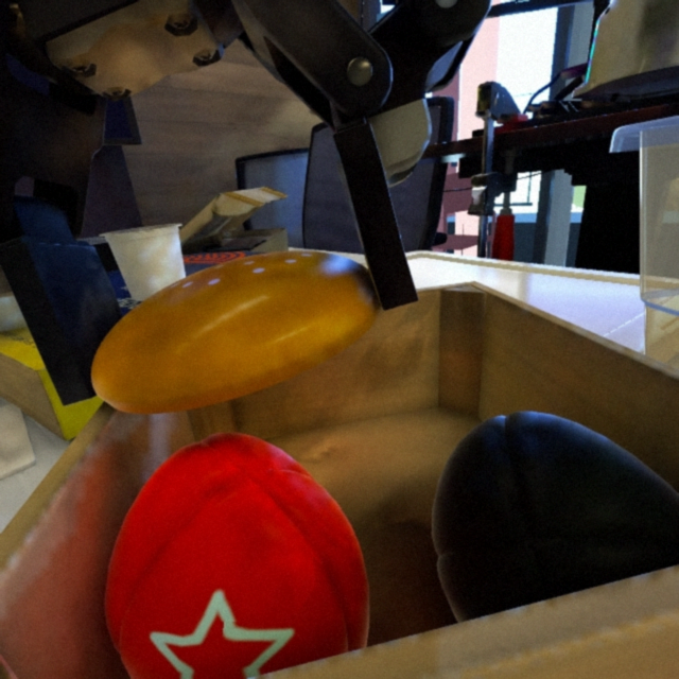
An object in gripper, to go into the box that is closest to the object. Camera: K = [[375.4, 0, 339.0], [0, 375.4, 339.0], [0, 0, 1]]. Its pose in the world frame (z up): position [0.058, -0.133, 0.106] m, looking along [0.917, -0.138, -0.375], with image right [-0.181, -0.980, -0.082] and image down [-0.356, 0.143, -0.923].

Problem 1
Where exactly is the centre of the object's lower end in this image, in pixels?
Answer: (251, 338)
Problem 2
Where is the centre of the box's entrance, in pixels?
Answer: (367, 369)
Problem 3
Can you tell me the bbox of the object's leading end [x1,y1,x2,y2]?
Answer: [109, 292, 382, 419]
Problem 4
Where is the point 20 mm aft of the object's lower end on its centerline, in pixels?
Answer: (224, 265)
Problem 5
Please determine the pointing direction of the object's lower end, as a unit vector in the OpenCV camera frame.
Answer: [0.25, 0.90, 0.35]
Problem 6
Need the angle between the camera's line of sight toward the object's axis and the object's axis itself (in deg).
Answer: 73°
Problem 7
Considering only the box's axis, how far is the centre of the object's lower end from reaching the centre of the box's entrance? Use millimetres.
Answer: 9.0 mm
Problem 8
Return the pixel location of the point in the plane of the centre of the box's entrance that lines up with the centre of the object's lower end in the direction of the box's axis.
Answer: (257, 369)
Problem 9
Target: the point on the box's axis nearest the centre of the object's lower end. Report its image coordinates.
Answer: (366, 337)
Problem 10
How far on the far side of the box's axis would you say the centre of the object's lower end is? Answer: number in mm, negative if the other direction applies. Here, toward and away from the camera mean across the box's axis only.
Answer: 8.4
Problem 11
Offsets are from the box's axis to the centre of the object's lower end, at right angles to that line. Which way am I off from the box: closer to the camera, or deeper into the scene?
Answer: Deeper into the scene.
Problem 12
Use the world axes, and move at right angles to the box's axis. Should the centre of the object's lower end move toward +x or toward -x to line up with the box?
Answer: -x
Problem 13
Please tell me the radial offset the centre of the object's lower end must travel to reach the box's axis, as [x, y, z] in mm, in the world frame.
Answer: [-10.1, -28.4, 0.0]
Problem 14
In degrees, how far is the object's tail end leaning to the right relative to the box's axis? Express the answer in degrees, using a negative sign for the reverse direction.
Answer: -10
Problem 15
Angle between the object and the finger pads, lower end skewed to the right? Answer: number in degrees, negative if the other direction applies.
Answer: -2
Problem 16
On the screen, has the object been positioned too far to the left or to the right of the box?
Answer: It has been positioned too far to the left.
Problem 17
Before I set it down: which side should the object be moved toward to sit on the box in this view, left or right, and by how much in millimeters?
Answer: Right, 28.9 millimeters
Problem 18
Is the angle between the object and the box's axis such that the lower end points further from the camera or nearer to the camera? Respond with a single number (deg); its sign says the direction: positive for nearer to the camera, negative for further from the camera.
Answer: 2
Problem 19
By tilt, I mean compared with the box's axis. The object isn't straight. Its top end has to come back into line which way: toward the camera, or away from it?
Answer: toward
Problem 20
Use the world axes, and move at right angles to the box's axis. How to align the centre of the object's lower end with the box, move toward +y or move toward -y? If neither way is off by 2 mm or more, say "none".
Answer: -y
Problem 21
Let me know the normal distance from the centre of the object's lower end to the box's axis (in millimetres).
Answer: 30.1 mm
